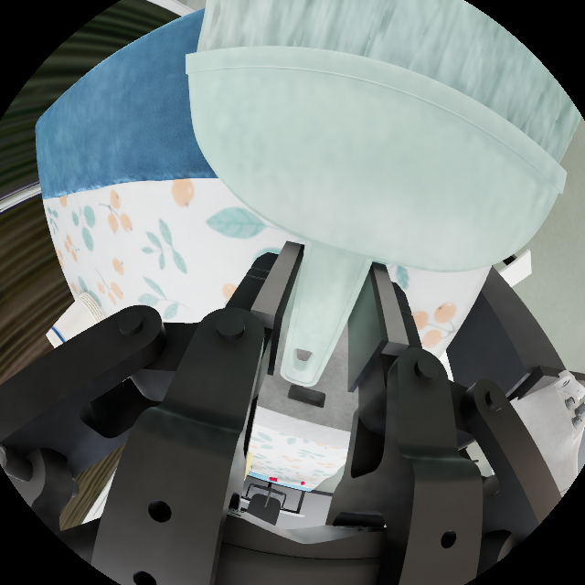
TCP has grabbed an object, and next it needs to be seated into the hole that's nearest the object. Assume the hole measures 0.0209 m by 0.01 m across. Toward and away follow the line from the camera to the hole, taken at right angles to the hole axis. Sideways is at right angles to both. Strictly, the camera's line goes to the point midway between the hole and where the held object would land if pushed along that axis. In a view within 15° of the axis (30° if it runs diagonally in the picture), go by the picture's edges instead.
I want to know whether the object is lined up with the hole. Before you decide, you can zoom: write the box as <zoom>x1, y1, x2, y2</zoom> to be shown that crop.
<zoom>180, 250, 390, 460</zoom>
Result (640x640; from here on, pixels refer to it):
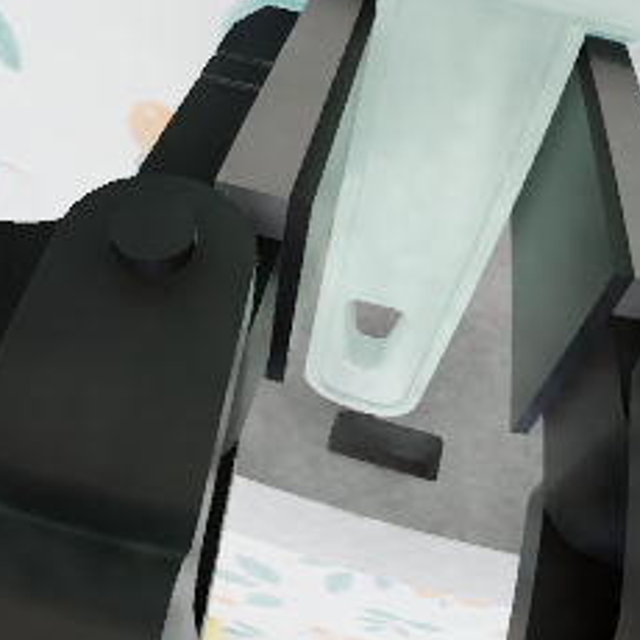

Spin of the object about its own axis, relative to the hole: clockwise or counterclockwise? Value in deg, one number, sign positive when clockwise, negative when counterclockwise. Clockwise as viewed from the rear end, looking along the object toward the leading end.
0

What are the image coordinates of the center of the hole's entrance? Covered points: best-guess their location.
[387, 444]

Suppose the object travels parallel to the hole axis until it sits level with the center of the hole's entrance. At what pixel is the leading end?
[343, 432]

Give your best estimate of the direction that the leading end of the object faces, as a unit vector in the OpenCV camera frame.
[-0.17, 0.76, 0.63]

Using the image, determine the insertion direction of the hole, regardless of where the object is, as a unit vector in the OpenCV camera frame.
[-0.17, 0.79, 0.59]

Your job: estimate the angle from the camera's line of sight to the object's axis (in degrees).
31

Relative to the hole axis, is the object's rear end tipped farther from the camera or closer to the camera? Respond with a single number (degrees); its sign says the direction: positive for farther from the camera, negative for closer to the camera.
-3

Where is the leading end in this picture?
[358, 390]

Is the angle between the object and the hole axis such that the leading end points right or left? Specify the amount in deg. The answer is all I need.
1 degree left

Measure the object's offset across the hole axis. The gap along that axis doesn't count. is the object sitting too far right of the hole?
no

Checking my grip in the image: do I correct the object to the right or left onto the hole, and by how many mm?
Right, 8.3 mm

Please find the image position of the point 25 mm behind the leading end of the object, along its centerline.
[392, 304]

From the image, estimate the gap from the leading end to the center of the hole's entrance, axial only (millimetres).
15.1

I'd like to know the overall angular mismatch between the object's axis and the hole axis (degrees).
3
